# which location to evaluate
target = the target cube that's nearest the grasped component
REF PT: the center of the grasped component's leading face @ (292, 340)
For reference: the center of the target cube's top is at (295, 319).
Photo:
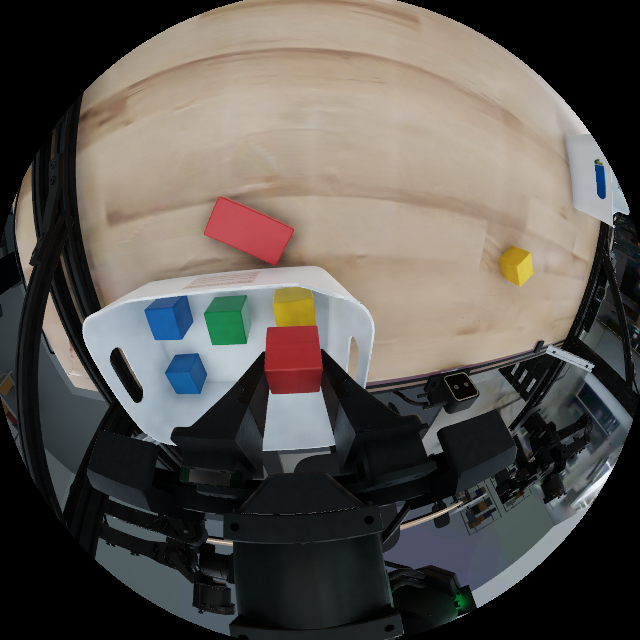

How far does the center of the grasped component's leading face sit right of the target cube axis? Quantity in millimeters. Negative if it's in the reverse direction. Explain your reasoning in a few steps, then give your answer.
Leading end at (292, 340), target cube at (295, 319)
Gap along the axis ≈ 27.4 mm
Pushed straight on, it lands at (292, 319)
Its miss has a component of 3.3 px left
Scale that way ≈ 1.35 px/mm
Offset = 3.3 / 1.35 = 2.4 mm
Answer: -2.4

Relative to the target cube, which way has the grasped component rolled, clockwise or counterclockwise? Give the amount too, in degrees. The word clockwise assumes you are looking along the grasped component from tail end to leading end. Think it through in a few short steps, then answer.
Across its leading end, its midline runs from (269, 341) to (316, 339)
Matched to the target cube, that would run from (269, 343) to (316, 338)
So it's rolled about 5° clockwise
Answer: 5 deg clockwise

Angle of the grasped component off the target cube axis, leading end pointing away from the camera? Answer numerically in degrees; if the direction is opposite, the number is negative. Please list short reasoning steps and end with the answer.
Leading end at (292, 340)
30 mm back along its center line: (294, 383)
If it were straight, that would be at (294, 373)
The difference has a component of 11.8 px farther from the camera
At about 1.3 px/mm, that's 11.8 / 1.3 = 9.1 mm
Its tail end leans asin(9.1 / 30) = 18° that way, so its leading end points closer to the camera
Answer: -18

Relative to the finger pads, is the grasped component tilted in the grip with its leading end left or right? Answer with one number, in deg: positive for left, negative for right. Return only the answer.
0
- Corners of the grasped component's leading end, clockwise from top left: (266, 326), (317, 324), (315, 353), (272, 355)
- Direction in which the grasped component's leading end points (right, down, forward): [-0.10, -0.73, 0.67]
